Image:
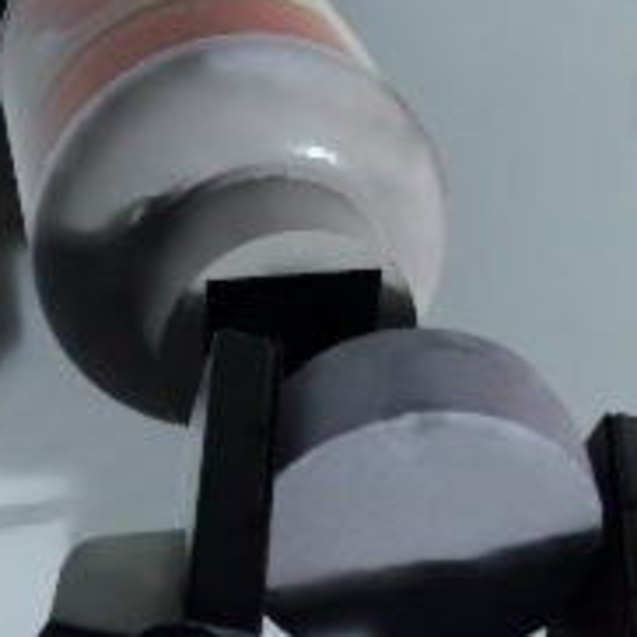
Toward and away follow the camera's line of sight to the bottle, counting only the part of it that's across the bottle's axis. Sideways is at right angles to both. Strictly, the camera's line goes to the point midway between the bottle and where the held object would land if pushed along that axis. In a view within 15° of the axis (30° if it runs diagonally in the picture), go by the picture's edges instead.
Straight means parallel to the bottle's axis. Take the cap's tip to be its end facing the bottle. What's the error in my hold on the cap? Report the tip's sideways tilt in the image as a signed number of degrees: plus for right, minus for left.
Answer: 13°
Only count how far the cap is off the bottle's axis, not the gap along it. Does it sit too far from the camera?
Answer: Yes.
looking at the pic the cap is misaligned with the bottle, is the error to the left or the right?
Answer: to the right
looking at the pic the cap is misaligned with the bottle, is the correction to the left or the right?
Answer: to the left
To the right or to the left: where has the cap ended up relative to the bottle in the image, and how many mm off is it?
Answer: To the right, 7.4 mm
